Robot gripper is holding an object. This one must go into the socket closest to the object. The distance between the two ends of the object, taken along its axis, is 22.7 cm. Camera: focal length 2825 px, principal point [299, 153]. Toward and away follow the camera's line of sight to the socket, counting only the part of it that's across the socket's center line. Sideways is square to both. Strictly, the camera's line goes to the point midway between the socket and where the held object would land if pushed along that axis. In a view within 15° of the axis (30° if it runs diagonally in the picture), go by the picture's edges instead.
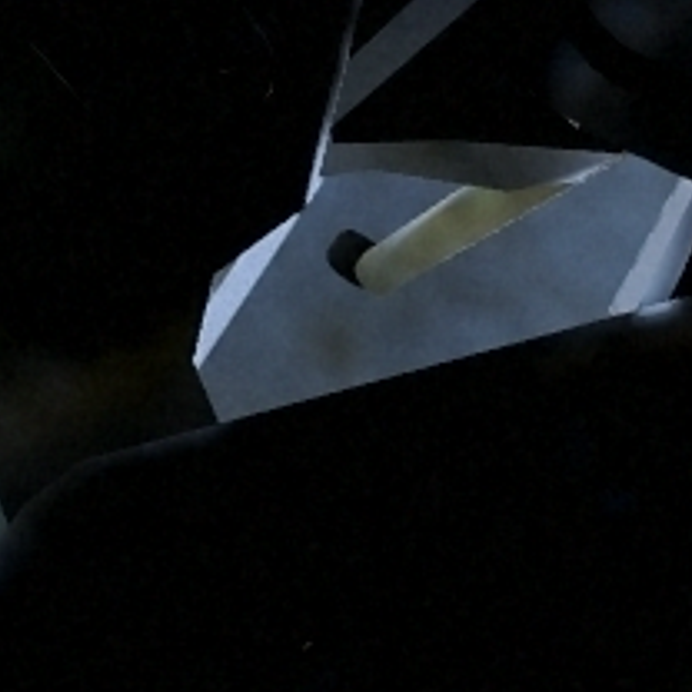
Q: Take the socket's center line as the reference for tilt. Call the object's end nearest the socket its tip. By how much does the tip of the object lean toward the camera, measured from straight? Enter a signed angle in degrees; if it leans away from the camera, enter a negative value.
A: -6°
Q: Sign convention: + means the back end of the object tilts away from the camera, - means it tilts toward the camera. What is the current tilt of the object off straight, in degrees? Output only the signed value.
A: -6
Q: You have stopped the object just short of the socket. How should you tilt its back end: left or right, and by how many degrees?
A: Left, 10°
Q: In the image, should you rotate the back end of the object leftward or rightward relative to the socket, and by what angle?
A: Leftward, 10°
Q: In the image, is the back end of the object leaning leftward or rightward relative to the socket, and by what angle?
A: Rightward, 10°
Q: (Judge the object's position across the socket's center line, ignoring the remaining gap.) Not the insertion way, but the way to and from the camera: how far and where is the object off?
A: 3.3 mm too close to the camera
